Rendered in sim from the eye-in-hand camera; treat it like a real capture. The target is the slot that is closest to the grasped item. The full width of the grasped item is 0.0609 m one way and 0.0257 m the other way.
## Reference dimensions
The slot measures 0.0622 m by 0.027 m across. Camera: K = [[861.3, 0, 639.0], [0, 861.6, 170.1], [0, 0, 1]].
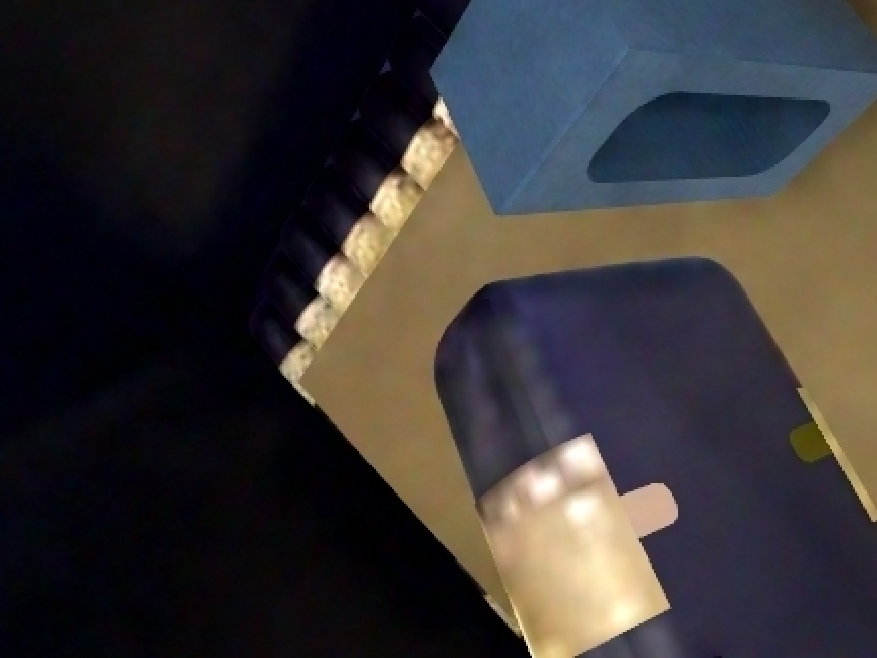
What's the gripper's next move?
Move the grasped item 36.1 mm to the right and 19.8 mm further from the camera. Then slide it straight in.
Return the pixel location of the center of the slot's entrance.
(718, 139)
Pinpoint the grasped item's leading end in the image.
(580, 284)
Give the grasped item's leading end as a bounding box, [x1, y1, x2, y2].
[437, 247, 702, 327]
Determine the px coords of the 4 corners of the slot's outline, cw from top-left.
(647, 90), (845, 101), (769, 175), (569, 184)
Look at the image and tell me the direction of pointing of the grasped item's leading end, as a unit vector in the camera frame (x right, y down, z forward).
[-0.44, -0.79, 0.44]
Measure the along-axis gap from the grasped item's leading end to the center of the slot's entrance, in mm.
20.4 mm
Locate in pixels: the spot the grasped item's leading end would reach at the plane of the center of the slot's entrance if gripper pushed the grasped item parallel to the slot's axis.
(535, 191)
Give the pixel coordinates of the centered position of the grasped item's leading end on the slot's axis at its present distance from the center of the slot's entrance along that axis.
(768, 219)
